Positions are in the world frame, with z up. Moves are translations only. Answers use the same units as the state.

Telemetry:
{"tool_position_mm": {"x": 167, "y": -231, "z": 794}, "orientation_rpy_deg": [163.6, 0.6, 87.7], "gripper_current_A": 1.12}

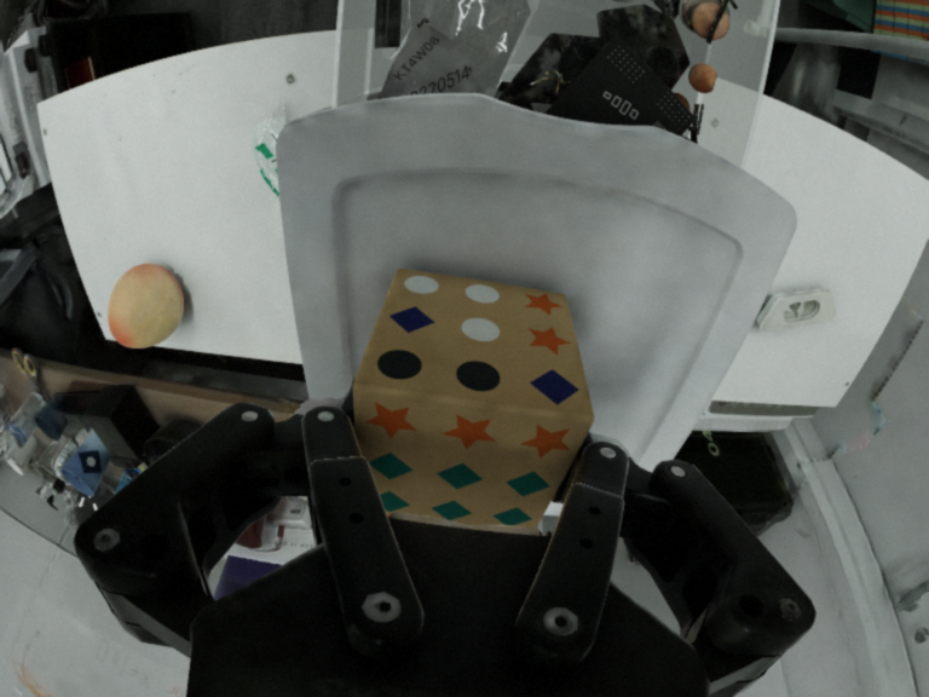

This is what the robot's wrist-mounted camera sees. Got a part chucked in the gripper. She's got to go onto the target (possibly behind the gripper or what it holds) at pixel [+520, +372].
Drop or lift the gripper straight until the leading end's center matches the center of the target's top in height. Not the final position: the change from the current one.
{"x": 0, "y": 0, "z": -3}
